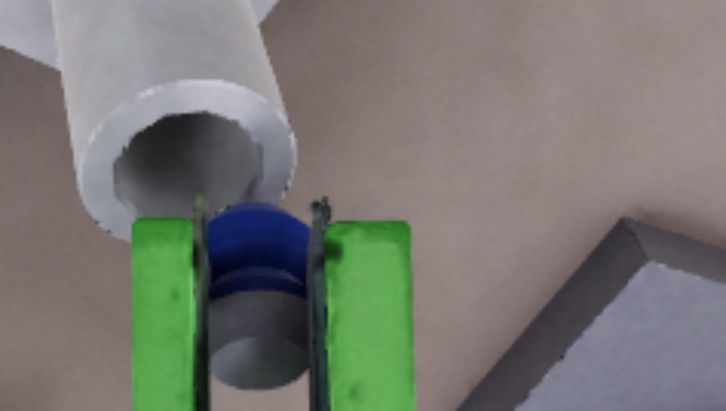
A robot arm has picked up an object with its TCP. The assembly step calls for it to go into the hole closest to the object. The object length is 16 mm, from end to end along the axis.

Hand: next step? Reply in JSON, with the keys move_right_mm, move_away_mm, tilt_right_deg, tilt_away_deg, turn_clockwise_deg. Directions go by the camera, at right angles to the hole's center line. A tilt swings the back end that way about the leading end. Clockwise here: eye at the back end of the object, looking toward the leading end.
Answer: {"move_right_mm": -4.8, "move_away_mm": -8.0, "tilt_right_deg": 10, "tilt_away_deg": -8, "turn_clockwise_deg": 0}
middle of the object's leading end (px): [252, 231]
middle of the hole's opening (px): [188, 171]
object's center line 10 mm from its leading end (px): [256, 312]
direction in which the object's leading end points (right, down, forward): [-0.03, -0.78, 0.62]
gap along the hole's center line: 2 mm
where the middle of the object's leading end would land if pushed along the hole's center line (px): [248, 216]
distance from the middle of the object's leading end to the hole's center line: 9 mm
